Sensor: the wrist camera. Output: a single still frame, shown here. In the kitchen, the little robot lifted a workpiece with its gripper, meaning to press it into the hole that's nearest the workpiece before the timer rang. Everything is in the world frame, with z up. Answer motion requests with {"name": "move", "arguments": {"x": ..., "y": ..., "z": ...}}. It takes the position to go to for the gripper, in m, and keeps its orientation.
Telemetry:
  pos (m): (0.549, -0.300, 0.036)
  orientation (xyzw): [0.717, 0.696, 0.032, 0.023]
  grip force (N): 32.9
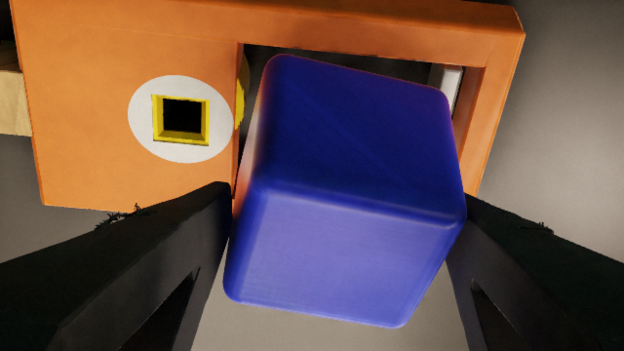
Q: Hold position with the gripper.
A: {"name": "move", "arguments": {"x": 0.549, "y": -0.300, "z": 0.036}}
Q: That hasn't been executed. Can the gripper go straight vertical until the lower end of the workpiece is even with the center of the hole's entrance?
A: {"name": "move", "arguments": {"x": 0.549, "y": -0.300, "z": 0.033}}
